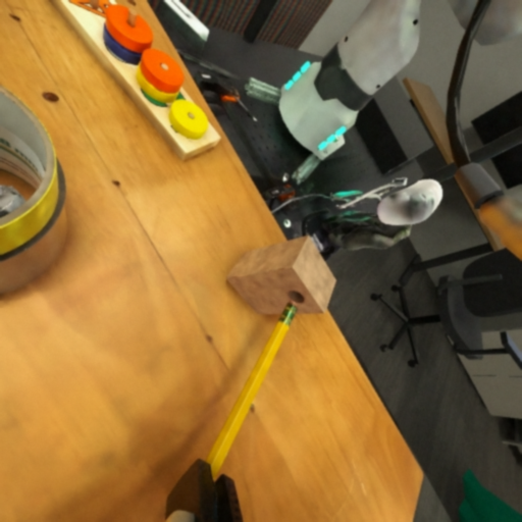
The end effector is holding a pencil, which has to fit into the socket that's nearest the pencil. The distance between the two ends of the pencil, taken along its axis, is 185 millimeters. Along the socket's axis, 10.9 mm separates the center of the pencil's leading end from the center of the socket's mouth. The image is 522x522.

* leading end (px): (294, 302)
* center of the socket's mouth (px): (296, 296)
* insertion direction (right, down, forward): [0.43, -0.67, 0.61]
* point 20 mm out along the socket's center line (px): (286, 318)
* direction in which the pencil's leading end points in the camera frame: [0.47, -0.70, 0.54]
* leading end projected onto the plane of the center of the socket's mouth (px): (299, 290)

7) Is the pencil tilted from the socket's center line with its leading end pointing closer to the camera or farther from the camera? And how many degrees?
closer, 4 degrees

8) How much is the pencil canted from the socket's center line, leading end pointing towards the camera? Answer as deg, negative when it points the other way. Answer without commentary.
4

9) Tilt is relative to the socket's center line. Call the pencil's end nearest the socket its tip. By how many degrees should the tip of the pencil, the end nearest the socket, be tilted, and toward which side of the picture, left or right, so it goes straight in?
2° to the left

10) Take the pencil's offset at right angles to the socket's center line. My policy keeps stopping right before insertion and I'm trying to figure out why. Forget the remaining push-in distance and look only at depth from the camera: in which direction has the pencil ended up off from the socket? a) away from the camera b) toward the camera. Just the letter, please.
b

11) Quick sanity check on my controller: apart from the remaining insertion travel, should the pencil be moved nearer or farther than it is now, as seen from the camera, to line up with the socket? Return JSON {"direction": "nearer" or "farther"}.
{"direction": "farther"}
